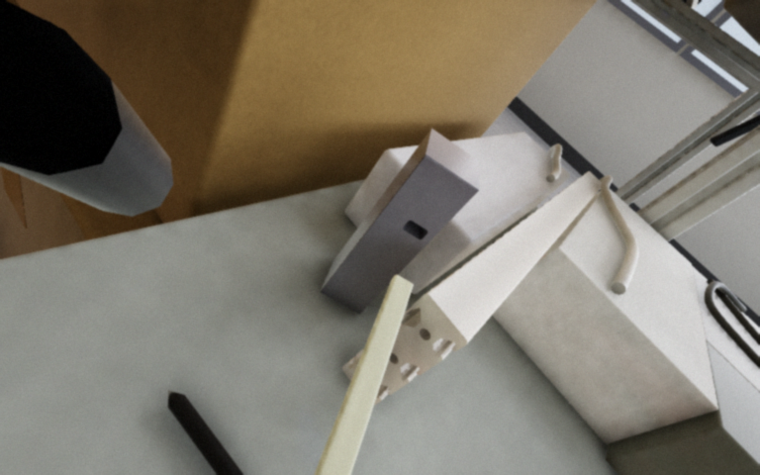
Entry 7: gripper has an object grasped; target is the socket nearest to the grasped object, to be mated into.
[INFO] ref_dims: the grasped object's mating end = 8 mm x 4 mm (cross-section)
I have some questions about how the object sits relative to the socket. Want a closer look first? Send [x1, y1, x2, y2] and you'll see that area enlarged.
[340, 190, 490, 340]
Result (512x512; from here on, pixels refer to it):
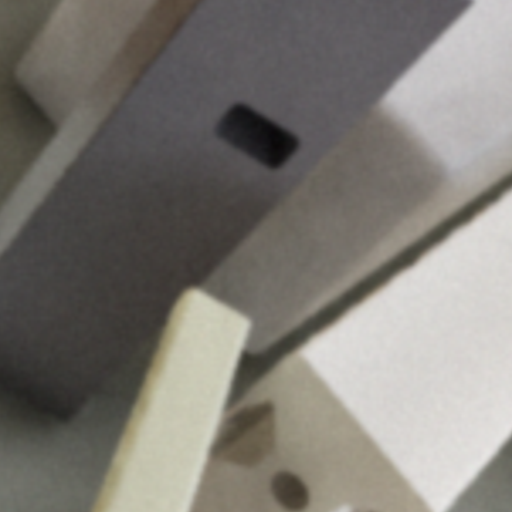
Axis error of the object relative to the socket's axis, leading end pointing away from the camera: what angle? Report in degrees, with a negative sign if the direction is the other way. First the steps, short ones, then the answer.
Leading end at (214, 309)
20 mm back along its center line: (161, 453)
If it were straight, that would be at (183, 452)
The difference has a component of 6.5 px further from the camera
At about 6.55 px/mm, that's 6.5 / 6.55 = 1.0 mm
Its tail end leans asin(1.0 / 20) = 3° that way, so its leading end points nearer to the camera
Answer: -3
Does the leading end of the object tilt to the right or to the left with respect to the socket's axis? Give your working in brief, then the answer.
Leading end at (214, 309)
20 mm back along its center line: (161, 453)
If it were straight, that would be at (183, 452)
The difference has a component of 21.3 px to the left
At about 10.37 px/mm, that's 21.3 / 10.37 = 2.1 mm
Its tail end leans asin(2.1 / 20) = 6° that way, so its leading end points to the right
Answer: Right
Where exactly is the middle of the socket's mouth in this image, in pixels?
(256, 136)
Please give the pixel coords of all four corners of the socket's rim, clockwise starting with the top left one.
(237, 100), (304, 141), (275, 171), (210, 131)
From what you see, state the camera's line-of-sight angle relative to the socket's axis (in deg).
37°
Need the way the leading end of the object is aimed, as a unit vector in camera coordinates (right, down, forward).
[0.30, -0.61, 0.73]
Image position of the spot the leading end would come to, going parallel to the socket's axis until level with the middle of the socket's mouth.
(250, 140)
